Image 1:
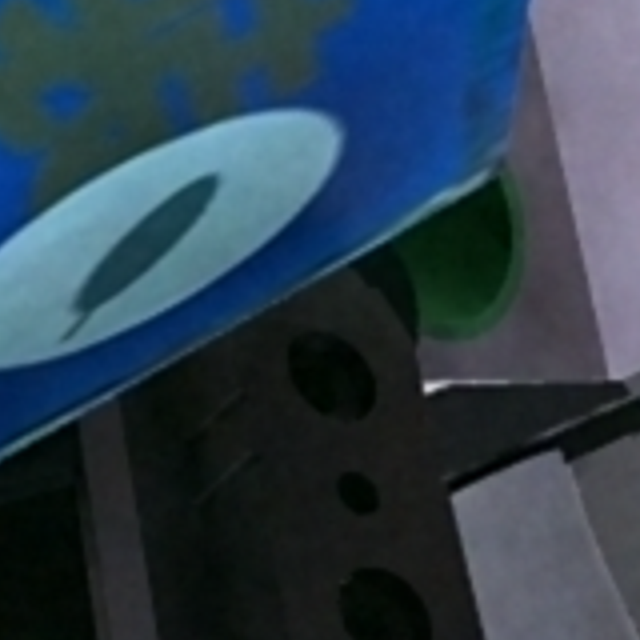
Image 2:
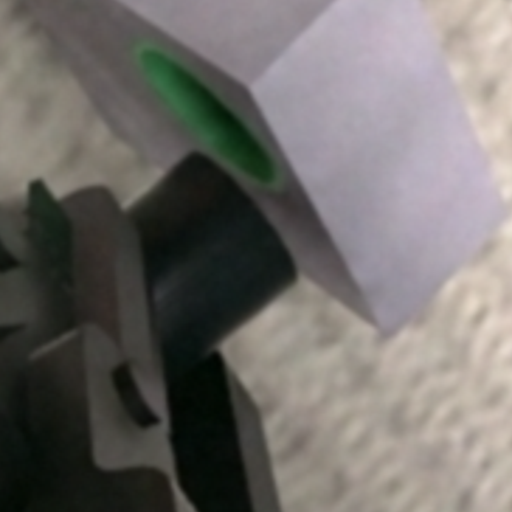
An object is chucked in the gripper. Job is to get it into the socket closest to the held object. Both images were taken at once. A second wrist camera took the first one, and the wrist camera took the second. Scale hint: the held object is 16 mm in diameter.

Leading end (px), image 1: (345,308)
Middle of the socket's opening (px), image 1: (426,213)
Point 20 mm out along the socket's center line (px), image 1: (219,286)
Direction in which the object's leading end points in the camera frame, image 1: [0.75, -0.20, 0.63]
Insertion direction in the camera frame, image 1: [0.77, -0.30, 0.57]
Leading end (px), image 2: (246,215)
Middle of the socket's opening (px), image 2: (207,116)
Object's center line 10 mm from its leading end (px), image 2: (164,281)
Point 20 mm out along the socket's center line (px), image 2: (56,267)
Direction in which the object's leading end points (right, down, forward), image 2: [0.77, -0.61, 0.18]
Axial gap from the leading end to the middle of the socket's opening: 3.7 mm
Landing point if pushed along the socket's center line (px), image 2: (273,188)
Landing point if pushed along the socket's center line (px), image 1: (380,294)
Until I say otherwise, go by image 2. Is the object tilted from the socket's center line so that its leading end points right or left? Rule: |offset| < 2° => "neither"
Right
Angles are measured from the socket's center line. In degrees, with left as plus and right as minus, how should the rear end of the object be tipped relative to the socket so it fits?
-7°
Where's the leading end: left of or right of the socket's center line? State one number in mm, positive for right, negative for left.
9.1
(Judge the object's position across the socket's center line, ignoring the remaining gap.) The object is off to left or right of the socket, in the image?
Right
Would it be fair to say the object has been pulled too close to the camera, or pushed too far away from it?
pushed
